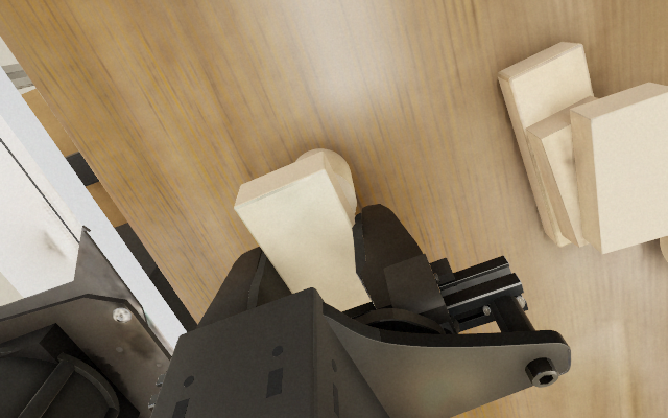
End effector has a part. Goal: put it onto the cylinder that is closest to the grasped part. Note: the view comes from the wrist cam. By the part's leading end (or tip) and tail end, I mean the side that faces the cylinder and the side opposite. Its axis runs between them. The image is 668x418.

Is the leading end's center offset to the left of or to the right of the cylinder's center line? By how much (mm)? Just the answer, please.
1 mm left
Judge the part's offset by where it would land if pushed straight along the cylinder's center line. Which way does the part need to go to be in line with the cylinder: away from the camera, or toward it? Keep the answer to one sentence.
It needs to go toward the camera.
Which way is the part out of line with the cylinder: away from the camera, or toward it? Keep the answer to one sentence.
It is out of line away from the camera.
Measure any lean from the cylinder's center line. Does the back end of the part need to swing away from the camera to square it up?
No
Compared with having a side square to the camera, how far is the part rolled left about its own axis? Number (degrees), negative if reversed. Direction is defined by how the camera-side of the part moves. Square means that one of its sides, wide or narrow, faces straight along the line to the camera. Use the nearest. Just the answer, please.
23
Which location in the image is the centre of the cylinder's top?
(321, 204)
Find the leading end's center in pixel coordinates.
(319, 236)
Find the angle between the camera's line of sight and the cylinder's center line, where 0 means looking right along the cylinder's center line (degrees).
26
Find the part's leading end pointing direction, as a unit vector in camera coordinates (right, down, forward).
[-0.05, -0.52, 0.85]
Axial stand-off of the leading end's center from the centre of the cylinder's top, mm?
24 mm
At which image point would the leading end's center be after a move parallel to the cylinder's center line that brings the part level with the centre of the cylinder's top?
(319, 208)
